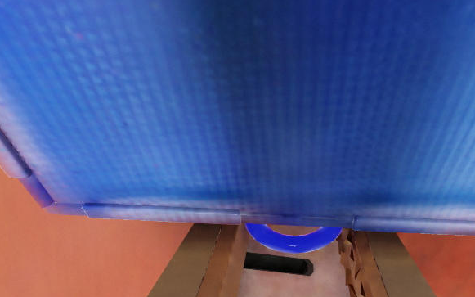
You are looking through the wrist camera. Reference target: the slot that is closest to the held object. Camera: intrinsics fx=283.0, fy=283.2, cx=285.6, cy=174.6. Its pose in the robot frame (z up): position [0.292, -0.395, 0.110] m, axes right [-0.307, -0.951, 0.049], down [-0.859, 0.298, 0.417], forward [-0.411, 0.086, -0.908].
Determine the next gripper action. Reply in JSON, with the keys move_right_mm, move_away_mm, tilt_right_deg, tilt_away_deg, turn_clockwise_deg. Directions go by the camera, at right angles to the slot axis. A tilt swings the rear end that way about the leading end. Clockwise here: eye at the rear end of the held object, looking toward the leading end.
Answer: {"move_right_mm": -4.7, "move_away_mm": -0.3, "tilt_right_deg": 9, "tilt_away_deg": 2, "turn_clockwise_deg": -1}
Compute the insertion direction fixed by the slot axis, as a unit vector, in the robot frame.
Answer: [-0.83, 0.46, -0.31]
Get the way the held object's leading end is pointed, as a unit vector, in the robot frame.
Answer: [-0.90, 0.31, -0.29]
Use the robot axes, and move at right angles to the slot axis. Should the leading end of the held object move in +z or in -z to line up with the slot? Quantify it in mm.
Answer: -z, 1 mm
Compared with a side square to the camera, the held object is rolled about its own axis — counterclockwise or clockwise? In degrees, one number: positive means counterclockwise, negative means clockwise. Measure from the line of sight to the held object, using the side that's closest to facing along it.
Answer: 3
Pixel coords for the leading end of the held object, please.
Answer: [291, 249]
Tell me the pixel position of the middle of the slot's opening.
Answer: [266, 262]
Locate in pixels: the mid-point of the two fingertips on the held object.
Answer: [292, 215]
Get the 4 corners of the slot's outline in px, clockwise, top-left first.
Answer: [226, 250], [307, 260], [308, 274], [223, 265]
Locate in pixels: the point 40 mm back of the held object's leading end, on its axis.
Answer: [305, 87]
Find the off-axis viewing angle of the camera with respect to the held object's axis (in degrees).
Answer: 34 degrees
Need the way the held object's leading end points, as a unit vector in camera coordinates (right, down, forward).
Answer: [-0.04, 0.75, 0.66]
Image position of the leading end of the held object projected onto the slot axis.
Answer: [272, 243]
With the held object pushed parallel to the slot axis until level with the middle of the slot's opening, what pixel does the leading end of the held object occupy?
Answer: [284, 267]
